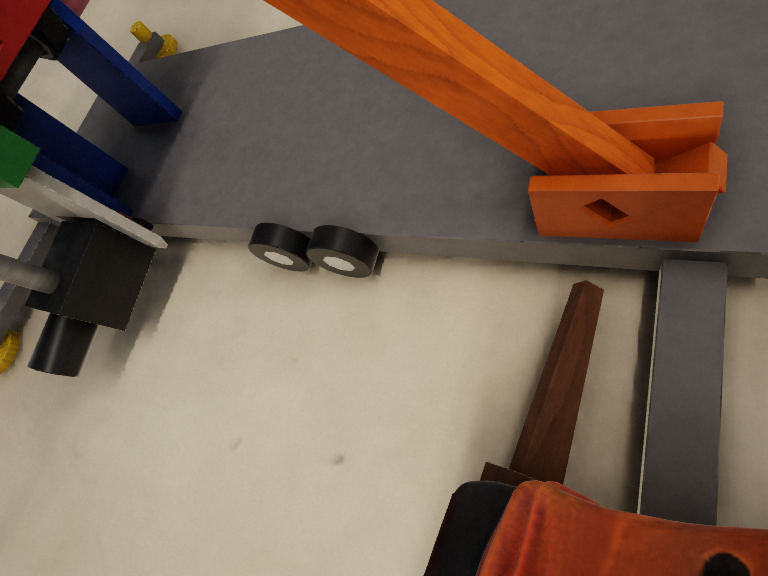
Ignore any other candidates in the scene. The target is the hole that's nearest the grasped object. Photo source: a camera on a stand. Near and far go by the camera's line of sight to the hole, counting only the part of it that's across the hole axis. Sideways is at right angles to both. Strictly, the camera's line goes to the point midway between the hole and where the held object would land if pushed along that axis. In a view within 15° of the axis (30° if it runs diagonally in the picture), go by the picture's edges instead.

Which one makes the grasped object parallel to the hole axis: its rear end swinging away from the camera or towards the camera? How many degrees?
Away, 4.4°

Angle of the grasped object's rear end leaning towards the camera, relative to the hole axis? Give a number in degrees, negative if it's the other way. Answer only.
4.4

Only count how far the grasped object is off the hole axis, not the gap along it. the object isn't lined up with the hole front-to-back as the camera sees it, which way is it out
back, away from the camera

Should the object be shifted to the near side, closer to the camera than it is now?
Yes

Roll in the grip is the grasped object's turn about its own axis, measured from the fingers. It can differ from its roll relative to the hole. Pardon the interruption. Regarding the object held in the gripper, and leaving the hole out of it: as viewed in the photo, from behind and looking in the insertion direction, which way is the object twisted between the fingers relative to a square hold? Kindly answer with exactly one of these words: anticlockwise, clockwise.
anticlockwise

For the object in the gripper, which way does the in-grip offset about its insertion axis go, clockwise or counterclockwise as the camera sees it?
counterclockwise

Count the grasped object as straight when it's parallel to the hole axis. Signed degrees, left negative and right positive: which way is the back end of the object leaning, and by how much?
-6.9°

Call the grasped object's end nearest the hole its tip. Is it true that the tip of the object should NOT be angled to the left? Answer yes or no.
no

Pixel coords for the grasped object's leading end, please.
(588, 286)

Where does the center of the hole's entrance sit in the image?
(605, 213)

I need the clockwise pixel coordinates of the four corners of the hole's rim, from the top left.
(581, 208), (601, 200), (629, 218), (609, 224)

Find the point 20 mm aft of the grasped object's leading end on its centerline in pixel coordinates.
(563, 376)

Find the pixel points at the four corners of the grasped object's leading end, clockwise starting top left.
(572, 282), (586, 278), (605, 289), (591, 293)

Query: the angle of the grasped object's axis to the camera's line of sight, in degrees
64.4°

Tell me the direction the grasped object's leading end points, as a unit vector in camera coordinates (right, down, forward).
[0.38, -0.88, 0.30]

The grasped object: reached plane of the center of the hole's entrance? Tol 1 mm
No

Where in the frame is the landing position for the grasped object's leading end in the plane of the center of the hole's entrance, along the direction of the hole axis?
(597, 216)

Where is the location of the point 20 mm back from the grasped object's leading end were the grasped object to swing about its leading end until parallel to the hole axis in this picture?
(576, 381)

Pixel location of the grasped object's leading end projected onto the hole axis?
(597, 284)
